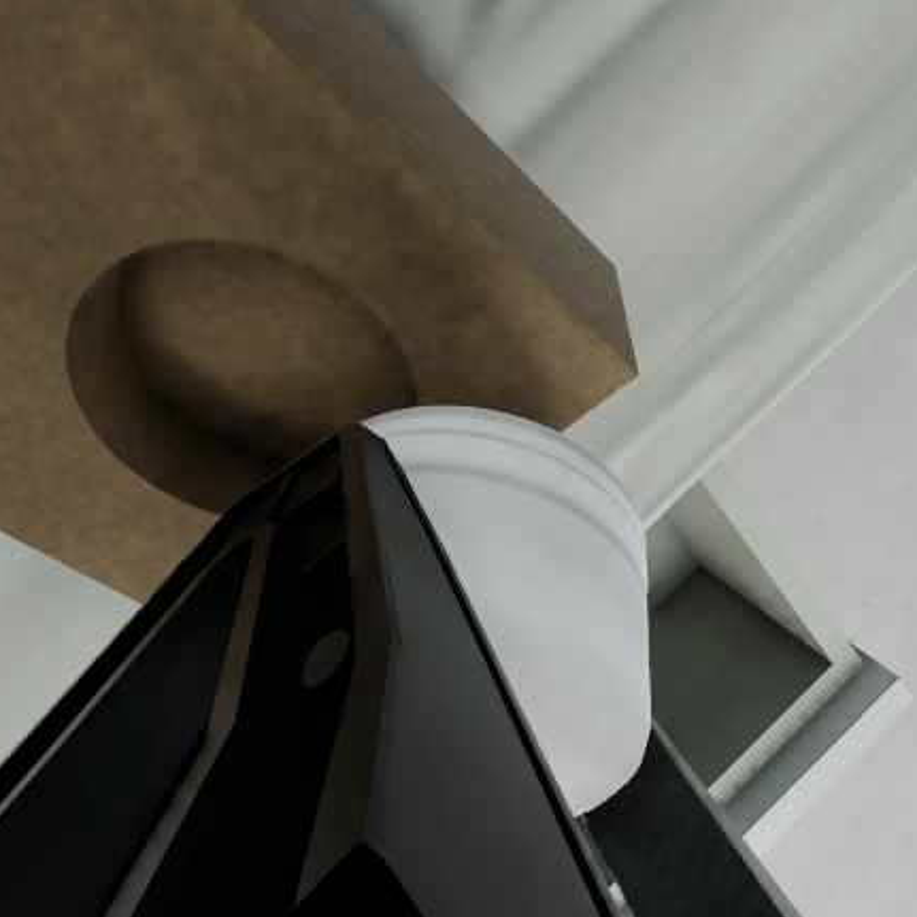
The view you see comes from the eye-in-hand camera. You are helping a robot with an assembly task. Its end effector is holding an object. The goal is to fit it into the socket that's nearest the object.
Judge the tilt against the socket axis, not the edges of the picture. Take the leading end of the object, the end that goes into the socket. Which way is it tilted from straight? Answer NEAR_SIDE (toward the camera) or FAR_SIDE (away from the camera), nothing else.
NEAR_SIDE

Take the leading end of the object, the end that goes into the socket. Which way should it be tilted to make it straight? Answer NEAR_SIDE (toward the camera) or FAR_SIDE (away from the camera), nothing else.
FAR_SIDE

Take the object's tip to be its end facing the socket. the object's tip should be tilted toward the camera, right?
no

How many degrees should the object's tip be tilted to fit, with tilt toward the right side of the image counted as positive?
-5°

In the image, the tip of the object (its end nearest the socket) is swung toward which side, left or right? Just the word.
right

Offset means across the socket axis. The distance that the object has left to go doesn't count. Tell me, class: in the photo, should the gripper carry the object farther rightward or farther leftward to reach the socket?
It should carry it farther leftward.
